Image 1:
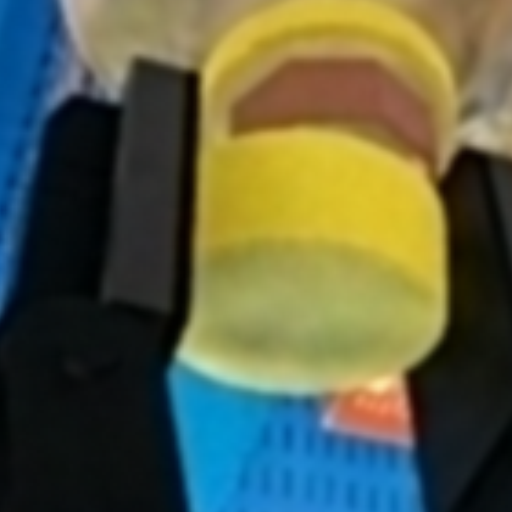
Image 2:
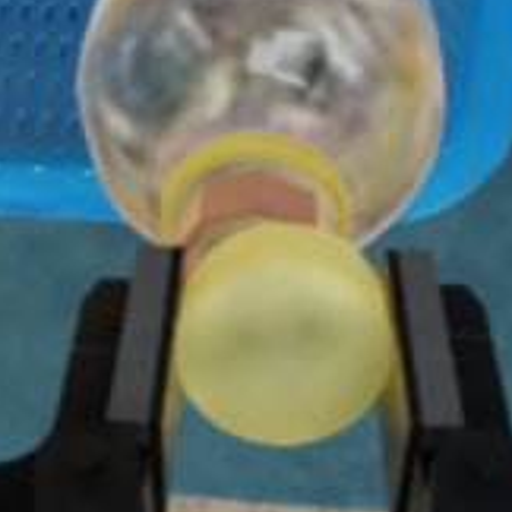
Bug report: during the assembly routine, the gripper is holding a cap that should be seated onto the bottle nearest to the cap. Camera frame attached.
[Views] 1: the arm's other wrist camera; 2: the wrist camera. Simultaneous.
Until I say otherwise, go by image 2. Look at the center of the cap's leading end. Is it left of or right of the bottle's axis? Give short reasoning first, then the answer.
Leading end at (283, 312), bottle at (252, 272)
Gap along the axis ≈ 6.7 mm
Pushed straight on, it lands at (284, 283)
Its miss has a component of 32.0 px right
Scale that way ≈ 6.74 px/mm
Offset = 32.0 / 6.74 = 4.7 mm
So: Right
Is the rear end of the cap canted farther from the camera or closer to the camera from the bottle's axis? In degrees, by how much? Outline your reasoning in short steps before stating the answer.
If it were straight, the cap would be seen about 41° from end-on
It's seen about 27° from end-on
Its rear end leans 41 - 27 = 14° closer to the camera, so its leading end points farther from the camera
So: Closer, 14°
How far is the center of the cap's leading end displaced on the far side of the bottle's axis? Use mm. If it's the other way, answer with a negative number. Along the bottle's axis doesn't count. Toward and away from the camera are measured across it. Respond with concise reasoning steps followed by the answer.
Image 2: leading end at (283, 312), bottle at (252, 272)
Image 1: leading end at (301, 213), bottle at (333, 196)
Let g be the gap along the axis, d the offset away from image 2's camera, and s the offset to the right in image 2
s ≈ 4.7 mm
In image 2 it looks 5.7 mm out along the axis: 0.62 g + 0.78 d - 0.02 s = 5.7
In image 1 it looks 1.5 mm out along the axis: 0.65 g - 0.69 d - 0.31 s = 1.5
Solving: g = 6.7 mm, d = 2.1 mm
So: 2.1
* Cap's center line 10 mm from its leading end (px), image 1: (297, 295)
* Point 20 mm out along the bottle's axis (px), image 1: (346, 328)
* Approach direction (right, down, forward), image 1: [-0.06, -0.70, 0.71]
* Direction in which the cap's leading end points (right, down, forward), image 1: [0.02, -0.84, 0.54]
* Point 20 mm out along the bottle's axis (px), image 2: (247, 363)
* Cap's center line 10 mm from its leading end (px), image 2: (283, 345)
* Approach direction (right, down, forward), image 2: [0.08, -0.41, 0.91]
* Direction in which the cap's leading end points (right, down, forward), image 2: [0.08, -0.18, 0.98]
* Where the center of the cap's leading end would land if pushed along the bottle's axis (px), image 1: (298, 172)
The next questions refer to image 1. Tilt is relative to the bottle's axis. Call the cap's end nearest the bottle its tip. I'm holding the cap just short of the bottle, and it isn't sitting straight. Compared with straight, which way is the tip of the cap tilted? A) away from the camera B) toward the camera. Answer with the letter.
B
